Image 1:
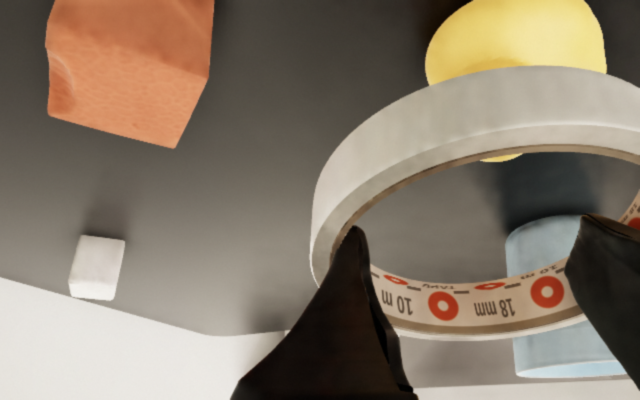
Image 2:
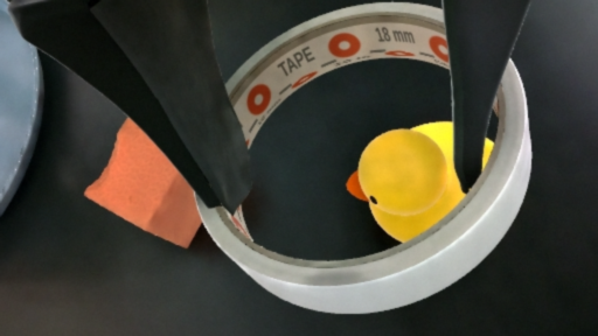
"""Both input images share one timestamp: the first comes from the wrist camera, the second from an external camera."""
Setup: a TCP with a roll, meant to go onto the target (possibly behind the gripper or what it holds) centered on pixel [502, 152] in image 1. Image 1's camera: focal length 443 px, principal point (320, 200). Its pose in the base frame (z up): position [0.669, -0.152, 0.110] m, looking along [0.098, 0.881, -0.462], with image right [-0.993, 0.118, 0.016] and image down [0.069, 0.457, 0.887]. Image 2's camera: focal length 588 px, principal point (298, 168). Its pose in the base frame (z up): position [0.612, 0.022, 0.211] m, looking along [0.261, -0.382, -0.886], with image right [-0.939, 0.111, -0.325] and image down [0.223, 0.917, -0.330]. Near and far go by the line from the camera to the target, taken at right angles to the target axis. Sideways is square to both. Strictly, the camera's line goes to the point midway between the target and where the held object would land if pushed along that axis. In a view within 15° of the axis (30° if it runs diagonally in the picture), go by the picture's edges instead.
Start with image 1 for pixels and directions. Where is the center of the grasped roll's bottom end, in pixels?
(478, 209)
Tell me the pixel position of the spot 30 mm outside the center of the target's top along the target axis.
(528, 256)
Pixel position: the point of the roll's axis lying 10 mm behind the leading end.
(487, 240)
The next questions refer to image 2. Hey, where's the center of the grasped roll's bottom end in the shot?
(361, 161)
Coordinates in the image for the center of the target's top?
(395, 158)
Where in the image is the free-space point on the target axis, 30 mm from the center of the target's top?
(374, 118)
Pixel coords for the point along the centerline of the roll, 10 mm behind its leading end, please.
(351, 141)
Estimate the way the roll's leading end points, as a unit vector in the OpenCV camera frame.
[0.36, 0.53, 0.77]
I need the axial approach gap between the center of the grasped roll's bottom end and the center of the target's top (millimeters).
14.6
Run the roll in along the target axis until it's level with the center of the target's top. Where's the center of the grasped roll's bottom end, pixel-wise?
(372, 177)
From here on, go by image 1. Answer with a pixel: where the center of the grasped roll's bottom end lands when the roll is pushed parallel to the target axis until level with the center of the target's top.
(469, 163)
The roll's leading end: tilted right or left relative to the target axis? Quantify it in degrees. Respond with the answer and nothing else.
3.0° left
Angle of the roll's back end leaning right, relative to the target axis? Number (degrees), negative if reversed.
+3.0
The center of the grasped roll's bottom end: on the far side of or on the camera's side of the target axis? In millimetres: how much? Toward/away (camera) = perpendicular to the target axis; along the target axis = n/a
2.0 mm to the far side
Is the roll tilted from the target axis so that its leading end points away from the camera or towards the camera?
away
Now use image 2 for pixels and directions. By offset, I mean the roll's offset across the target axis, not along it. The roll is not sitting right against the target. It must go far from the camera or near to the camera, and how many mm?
Far from the camera, by 1.8 mm.
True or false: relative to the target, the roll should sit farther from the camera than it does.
True
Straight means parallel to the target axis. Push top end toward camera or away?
toward
